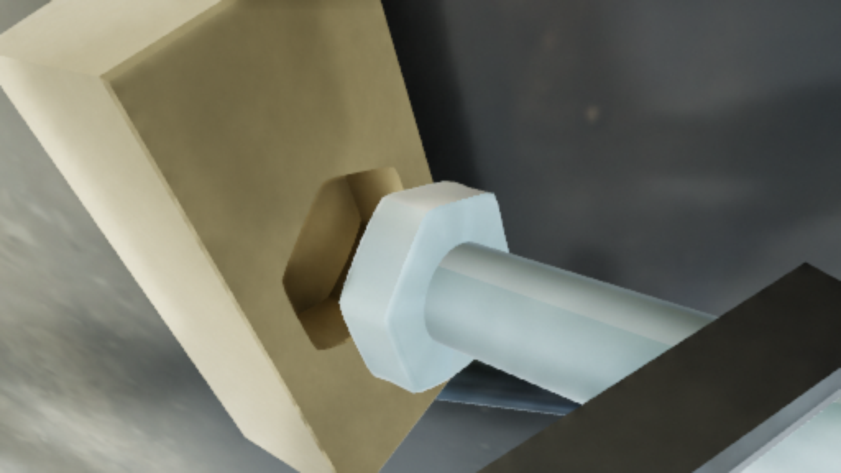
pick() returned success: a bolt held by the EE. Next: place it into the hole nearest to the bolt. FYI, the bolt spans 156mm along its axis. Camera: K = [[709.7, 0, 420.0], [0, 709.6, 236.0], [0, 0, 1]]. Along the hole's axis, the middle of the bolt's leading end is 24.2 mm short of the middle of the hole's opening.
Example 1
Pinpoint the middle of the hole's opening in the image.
(356, 257)

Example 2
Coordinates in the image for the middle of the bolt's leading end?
(402, 272)

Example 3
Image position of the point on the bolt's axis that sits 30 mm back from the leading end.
(553, 327)

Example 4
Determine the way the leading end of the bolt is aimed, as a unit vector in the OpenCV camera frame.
[-0.76, -0.24, 0.60]

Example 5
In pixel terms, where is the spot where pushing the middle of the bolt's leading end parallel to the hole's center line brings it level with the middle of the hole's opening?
(308, 239)

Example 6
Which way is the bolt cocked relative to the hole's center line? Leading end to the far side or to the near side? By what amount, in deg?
far side, 1 deg

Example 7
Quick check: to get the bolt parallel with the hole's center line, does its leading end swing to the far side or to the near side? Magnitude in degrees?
near side, 1 deg

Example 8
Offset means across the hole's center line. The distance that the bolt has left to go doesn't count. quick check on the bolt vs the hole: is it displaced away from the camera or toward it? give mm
toward the camera, 16 mm

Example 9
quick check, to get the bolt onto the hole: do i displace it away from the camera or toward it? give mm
away from the camera, 16 mm
